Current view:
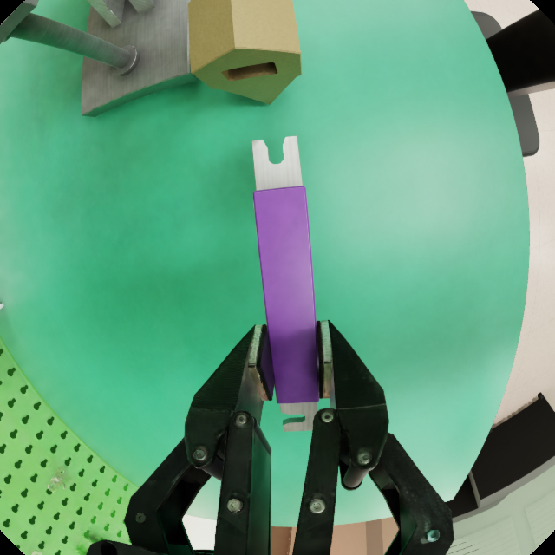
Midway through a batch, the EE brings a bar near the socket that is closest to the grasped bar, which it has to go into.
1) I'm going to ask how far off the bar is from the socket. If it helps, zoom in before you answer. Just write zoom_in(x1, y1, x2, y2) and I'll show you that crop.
zoom_in(50, 0, 390, 340)
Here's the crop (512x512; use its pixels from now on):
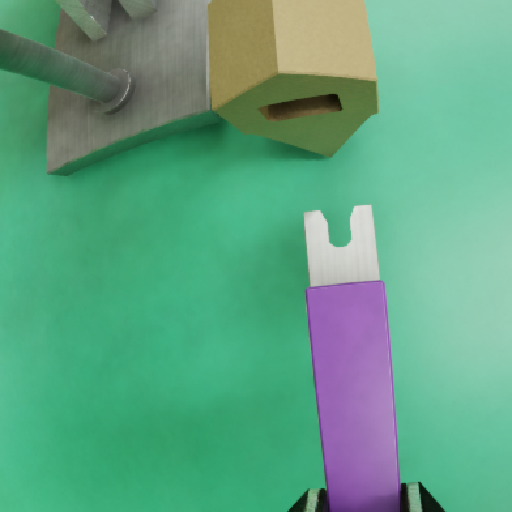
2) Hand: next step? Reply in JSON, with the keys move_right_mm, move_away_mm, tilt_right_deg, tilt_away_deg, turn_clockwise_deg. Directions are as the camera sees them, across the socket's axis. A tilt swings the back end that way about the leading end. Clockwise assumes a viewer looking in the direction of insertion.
{"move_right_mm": -6.8, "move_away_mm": 5.0, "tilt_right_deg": 0, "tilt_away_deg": 11, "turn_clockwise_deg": -3}
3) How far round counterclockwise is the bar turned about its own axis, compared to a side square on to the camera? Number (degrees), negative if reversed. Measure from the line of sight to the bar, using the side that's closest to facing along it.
3
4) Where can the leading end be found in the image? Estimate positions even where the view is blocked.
(337, 209)
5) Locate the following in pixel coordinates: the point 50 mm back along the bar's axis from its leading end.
(356, 395)
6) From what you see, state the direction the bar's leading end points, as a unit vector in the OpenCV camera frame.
[-0.10, -0.97, -0.20]
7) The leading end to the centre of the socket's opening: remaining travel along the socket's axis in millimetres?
33.1 mm
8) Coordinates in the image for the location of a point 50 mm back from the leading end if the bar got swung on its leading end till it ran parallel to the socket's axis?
(355, 387)
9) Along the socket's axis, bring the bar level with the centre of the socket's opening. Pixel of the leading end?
(325, 99)
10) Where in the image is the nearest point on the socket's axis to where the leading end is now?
(312, 214)
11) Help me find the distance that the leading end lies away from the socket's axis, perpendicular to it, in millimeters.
8.4 mm
